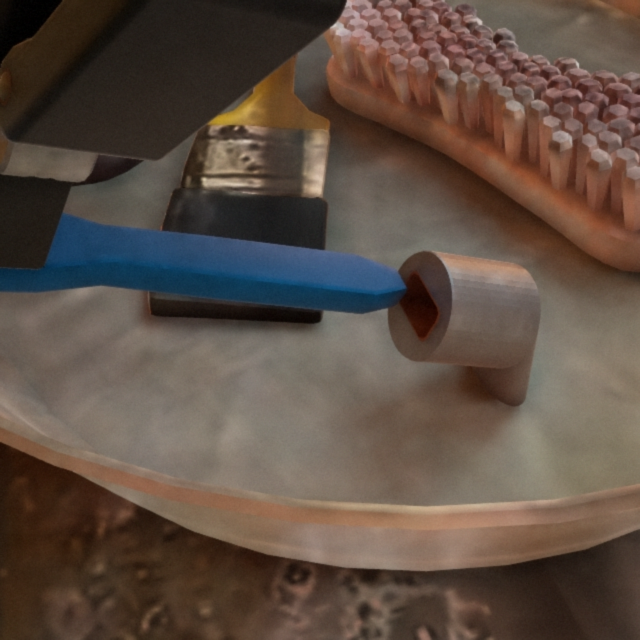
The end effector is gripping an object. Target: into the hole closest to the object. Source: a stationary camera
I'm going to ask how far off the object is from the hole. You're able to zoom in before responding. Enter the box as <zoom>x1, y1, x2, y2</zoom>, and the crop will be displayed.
<zoom>210, 110, 490, 390</zoom>
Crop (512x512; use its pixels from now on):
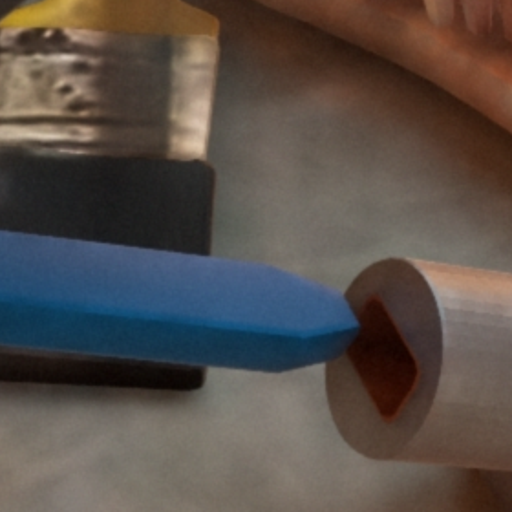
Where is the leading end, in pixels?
[338, 326]
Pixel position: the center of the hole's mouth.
[381, 357]
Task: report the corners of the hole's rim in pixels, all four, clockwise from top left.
[374, 291], [421, 372], [387, 425], [343, 344]
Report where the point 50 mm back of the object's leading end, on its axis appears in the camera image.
[61, 294]
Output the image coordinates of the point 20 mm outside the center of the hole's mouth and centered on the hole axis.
[267, 344]
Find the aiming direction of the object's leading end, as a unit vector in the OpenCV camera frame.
[0.79, 0.07, 0.60]
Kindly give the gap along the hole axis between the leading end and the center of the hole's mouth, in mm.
2.1 mm
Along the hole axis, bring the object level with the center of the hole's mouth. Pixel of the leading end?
[350, 327]
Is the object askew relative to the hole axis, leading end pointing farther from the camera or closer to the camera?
farther
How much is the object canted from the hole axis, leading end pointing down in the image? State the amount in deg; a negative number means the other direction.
-1
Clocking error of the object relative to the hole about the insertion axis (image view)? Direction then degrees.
CW 5 deg
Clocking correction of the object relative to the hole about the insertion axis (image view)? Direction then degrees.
CCW 5 deg
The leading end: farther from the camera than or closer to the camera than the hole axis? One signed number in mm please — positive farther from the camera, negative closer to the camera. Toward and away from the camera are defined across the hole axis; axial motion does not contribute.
8.9
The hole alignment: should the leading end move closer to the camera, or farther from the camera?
closer
